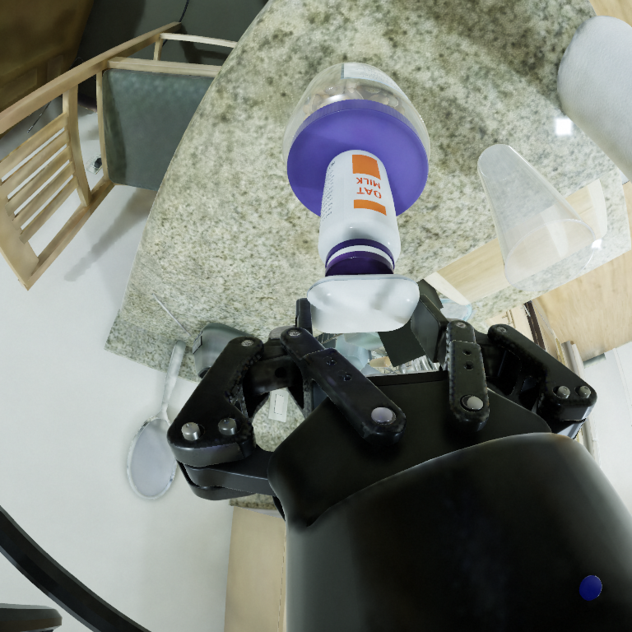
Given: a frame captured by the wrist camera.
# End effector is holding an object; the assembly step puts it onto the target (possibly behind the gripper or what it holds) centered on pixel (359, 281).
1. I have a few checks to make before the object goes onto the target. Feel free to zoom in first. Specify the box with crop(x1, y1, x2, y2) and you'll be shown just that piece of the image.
crop(280, 220, 420, 360)
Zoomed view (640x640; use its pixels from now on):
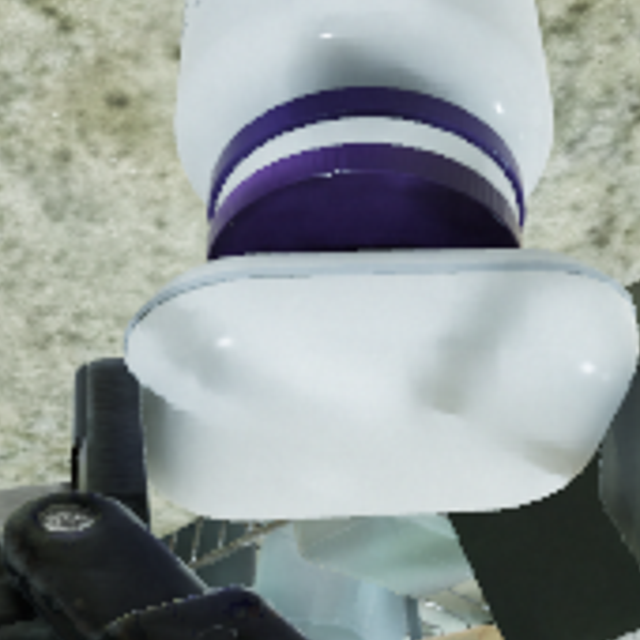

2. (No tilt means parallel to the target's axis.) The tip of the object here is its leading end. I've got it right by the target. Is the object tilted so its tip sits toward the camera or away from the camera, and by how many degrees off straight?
Tip toward the camera, 3.9°

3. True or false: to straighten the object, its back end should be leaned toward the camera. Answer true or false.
true

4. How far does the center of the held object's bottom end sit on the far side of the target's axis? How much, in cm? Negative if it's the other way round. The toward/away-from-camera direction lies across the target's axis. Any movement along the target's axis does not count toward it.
+0.5

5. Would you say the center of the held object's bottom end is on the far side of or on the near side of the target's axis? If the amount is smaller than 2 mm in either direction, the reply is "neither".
Far side

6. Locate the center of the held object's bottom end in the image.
(370, 326)

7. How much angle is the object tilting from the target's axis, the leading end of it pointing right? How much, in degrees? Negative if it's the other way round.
-5.4

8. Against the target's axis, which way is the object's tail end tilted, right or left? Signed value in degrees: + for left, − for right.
-5.4

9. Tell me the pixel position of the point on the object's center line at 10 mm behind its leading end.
(379, 398)

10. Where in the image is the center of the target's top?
(365, 281)

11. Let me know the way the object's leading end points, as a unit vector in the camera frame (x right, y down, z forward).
[-0.04, -0.88, 0.48]

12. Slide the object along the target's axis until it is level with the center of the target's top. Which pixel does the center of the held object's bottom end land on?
(369, 307)
